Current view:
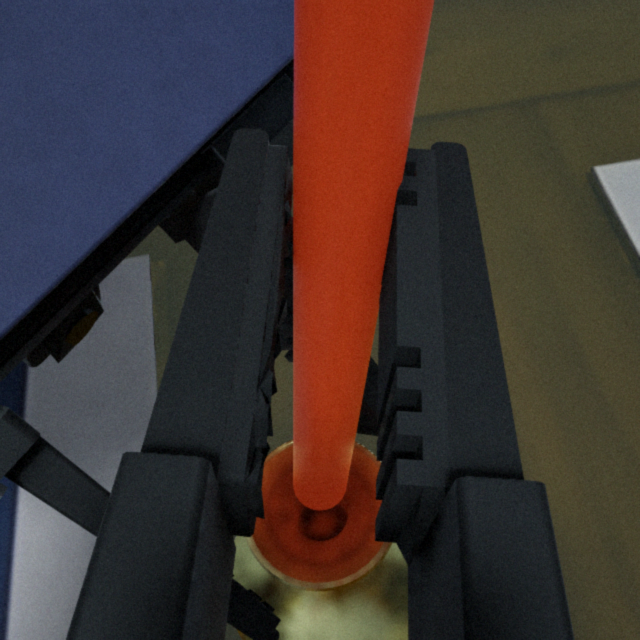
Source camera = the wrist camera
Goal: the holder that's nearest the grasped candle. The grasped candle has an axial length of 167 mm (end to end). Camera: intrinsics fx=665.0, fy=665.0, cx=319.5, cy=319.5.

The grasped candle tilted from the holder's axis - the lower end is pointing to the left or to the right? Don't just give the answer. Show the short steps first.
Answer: Lower end at x=319, y=485
50 mm back along its center line: x=329, y=375
If it were straight, that would be at x=298, y=382
The difference has a component of 31.8 px to the right
At about 6.43 px/mm, that's 31.8 / 6.43 = 4.9 mm
Its tail end leans asin(4.9 / 50) = 6° that way, so its lower end points to the left
Answer: Left
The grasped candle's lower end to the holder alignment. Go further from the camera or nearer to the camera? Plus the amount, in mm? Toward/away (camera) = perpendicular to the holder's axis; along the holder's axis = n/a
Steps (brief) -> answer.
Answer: Lower end at x=319, y=485, holder at x=319, y=506
Gap along the axis ≈ 4.8 mm
Pushed straight in, it lands at x=321, y=492
Its miss has a component of 13.4 px further from the camera
Scale that way ≈ 4.41 px/mm
Offset = 13.4 / 4.41 = 3.0 mm
Answer: Nearer, 3.0 mm
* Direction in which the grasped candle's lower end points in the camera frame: [-0.03, 0.55, 0.83]
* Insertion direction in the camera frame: [0.07, 0.53, 0.84]
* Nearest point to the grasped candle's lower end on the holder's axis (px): x=318, y=500
